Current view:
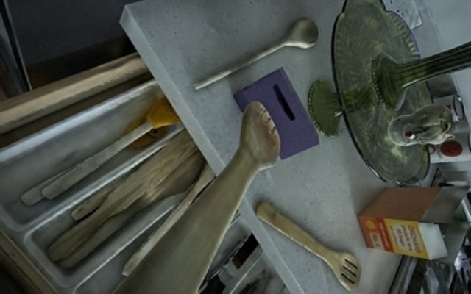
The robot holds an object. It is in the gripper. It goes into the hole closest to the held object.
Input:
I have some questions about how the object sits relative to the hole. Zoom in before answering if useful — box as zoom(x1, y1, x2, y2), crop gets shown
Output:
zoom(180, 40, 350, 210)
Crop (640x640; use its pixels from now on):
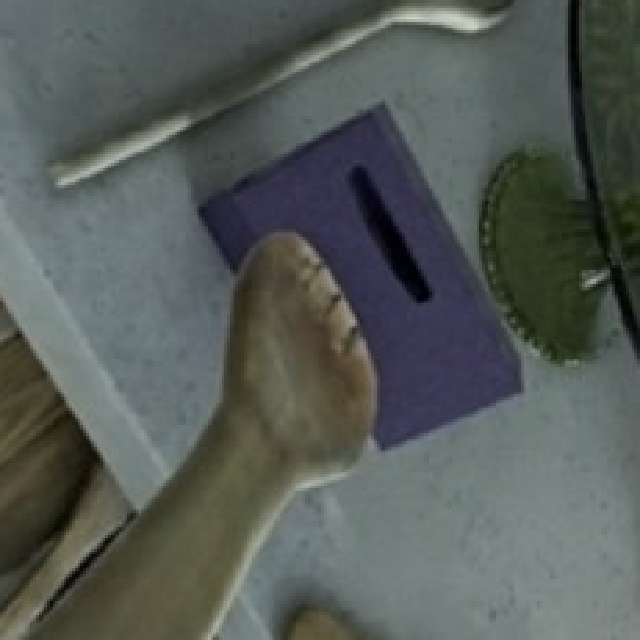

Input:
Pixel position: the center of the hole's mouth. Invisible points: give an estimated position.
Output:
[387, 237]

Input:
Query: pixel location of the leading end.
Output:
[336, 294]

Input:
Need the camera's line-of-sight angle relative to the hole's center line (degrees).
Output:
13.6

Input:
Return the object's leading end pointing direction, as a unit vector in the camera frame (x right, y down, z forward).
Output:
[0.29, -0.36, 0.89]

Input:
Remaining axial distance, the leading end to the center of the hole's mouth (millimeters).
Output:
Hard to tell from nearly end-on: about 18 to 48 mm. A side view would settle it.

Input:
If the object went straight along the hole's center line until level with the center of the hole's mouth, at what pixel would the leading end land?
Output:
[350, 266]

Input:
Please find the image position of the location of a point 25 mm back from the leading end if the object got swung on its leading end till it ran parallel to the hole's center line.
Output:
[322, 320]

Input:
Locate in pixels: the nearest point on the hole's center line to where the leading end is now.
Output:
[376, 262]

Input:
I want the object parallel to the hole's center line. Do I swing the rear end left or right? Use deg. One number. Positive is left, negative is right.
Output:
-1.4

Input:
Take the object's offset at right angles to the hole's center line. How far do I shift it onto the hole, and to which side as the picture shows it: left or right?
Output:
10.5 mm to the right

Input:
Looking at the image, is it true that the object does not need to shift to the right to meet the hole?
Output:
No

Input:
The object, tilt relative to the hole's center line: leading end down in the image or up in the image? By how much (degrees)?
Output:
1.1 degrees down

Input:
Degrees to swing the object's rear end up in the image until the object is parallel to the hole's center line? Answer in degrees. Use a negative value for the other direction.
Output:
-1.1

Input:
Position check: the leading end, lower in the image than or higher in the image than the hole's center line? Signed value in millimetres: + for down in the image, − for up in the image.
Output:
9.9

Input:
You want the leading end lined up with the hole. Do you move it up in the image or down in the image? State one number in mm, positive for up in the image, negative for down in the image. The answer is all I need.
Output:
9.9

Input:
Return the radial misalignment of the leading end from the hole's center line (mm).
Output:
14.4
